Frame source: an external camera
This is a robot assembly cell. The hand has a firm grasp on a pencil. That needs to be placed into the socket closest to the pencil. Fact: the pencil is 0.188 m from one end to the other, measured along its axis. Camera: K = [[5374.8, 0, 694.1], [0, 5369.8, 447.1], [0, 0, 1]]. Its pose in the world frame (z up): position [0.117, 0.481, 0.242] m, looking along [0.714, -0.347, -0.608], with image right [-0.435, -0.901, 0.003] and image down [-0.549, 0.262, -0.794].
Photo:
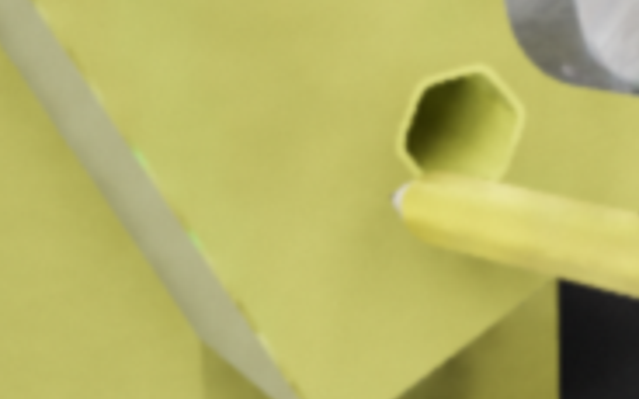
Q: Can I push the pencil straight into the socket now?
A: Not yet. Tilt the pencil's back end 11 deg toward the bottom of the picture, pivoting on its leading end. Move the pencil 7.6 mm to the right and 5.9 mm toward the top of the picture. Then push it straight in.

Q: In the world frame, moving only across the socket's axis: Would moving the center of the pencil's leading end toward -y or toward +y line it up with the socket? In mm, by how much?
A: -y, 8.3 mm

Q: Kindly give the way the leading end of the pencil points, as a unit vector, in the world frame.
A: [0.89, 0.00, -0.46]

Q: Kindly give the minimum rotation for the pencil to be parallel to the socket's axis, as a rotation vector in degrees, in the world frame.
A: [0, -11, 0]

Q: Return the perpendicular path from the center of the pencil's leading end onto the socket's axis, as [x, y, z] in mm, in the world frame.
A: [1.4, -8.3, 4.7]

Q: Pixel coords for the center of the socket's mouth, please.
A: (461, 130)

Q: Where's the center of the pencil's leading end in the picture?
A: (392, 197)

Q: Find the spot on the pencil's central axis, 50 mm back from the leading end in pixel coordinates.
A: (573, 240)

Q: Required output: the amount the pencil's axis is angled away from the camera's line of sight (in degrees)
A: 20 deg

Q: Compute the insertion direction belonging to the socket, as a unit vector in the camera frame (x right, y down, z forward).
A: [-0.42, -0.30, 0.86]

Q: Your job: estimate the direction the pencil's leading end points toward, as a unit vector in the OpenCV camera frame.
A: [-0.38, -0.12, 0.92]

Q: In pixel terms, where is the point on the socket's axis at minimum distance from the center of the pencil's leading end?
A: (462, 131)

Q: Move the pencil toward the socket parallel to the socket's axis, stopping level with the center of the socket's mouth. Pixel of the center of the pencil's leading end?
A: (391, 196)
